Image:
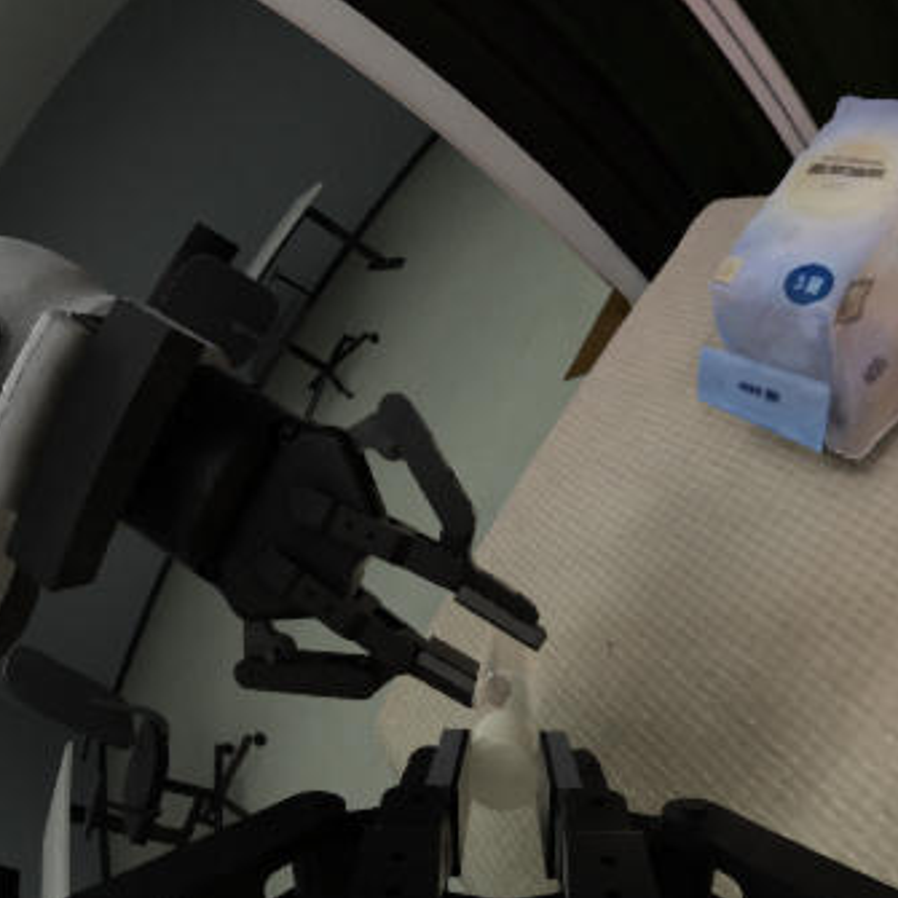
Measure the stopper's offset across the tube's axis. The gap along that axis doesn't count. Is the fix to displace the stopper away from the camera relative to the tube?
No
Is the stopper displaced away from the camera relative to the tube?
Yes
